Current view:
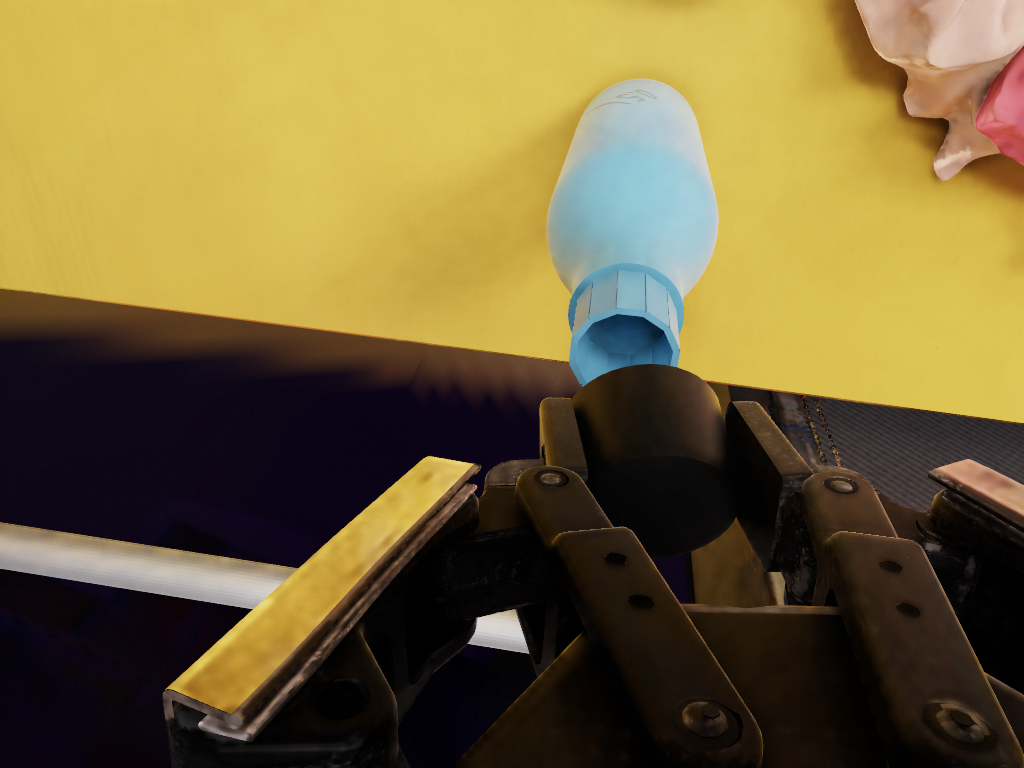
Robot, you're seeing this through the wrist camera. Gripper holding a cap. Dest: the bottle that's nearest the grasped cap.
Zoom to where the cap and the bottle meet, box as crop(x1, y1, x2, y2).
crop(410, 270, 810, 670)
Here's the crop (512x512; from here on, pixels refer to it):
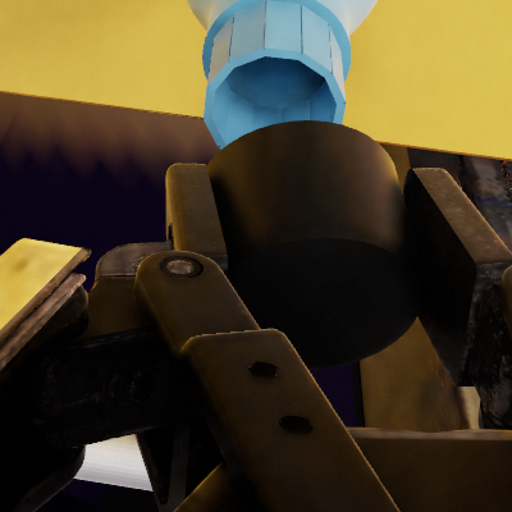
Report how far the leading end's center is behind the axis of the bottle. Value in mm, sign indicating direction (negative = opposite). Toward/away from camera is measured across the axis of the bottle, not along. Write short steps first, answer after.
Leading end at x=295, y=194, bottle at x=273, y=111
Gap along the axis ≈ 38.9 mm
Pushed straight on, it lands at x=294, y=92
Its miss has a component of 19.0 px toward the viewer
Scale that way ≈ 3.87 px/mm
Offset = 19.0 / 3.87 = 4.9 mm
=> -4.9
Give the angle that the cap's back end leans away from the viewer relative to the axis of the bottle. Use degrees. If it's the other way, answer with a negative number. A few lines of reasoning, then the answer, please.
If it were straight, the cap would be seen about 36° from end-on
It's seen about 46° from end-on
Its back end leans 46 - 36 = 10° away from the viewer, so its leading end points toward the viewer
=> 10
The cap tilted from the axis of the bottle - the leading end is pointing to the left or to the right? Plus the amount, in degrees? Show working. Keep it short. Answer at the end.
Leading end at x=295, y=194
20 mm back along its center line: x=309, y=278
If it were straight, that would be at x=296, y=263
The difference has a component of 13.8 px to the right
At about 5.95 px/mm, that's 13.8 / 5.95 = 2.3 mm
Its back end leans asin(2.3 / 20) = 7° that way, so its leading end points to the left
=> left, 7°
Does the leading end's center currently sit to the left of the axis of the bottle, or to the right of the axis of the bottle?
right
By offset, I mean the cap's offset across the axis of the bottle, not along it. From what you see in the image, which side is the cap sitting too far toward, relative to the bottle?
The right
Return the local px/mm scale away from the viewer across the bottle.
3.8
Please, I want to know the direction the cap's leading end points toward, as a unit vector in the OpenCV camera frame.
[0.01, -0.68, 0.73]
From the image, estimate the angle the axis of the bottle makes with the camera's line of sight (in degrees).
31°
